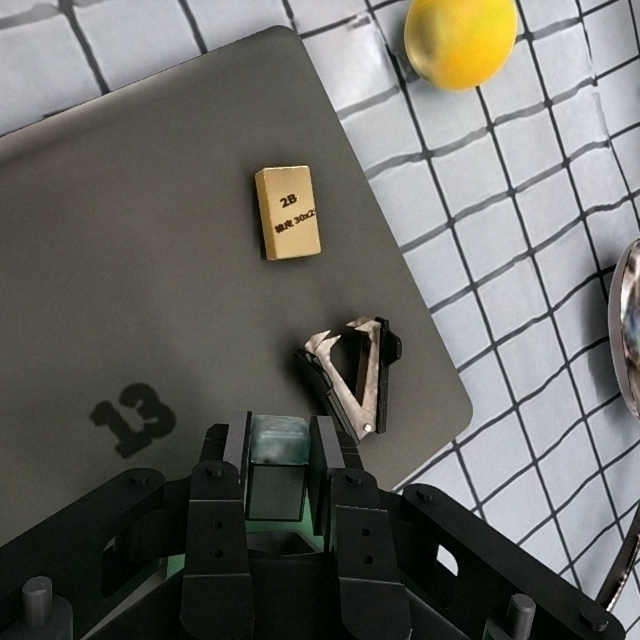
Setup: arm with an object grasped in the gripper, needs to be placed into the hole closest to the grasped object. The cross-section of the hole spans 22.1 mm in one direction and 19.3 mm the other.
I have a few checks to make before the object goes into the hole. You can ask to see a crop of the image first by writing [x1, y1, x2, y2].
[110, 380, 360, 630]
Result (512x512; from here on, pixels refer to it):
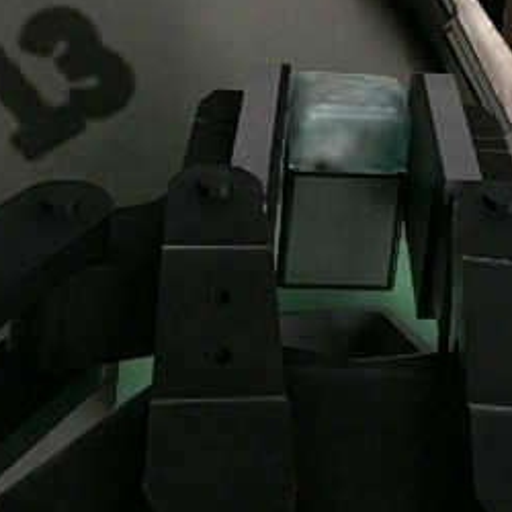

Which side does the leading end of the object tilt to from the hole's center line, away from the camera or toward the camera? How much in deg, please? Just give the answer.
13° away

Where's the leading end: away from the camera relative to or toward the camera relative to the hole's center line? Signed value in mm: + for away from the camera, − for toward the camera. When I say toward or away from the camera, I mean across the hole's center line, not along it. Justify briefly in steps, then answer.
Leading end at (331, 264), hole at (338, 334)
Gap along the axis ≈ 9.5 mm
Pushed straight in, it lands at (326, 319)
Its miss has a component of 14.3 px away from the camera
Scale that way ≈ 2.28 px/mm
Offset = 14.3 / 2.28 = 6.3 mm
Final answer: 6.3

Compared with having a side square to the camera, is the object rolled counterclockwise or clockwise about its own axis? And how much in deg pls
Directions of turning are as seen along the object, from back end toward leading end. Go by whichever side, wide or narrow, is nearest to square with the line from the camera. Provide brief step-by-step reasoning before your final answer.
Across its leading end, its midline runs from (273, 262) to (389, 265)
Square to the camera, that would run from (273, 258) to (389, 269)
So it's rolled about 7° counterclockwise
Final answer: 7° counterclockwise

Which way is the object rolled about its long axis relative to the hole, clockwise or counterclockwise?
clockwise

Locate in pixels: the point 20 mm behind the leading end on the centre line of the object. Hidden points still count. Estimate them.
(343, 157)

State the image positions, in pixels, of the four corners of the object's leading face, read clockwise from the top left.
(272, 236), (384, 239), (394, 294), (274, 291)

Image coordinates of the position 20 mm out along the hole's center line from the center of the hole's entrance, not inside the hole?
(349, 214)

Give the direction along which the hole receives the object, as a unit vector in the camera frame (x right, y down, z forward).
[-0.09, 1.00, 0.00]

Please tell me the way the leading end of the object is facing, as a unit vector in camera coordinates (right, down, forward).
[-0.12, 0.97, 0.23]

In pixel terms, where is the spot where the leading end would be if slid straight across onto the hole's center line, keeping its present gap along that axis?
(343, 277)
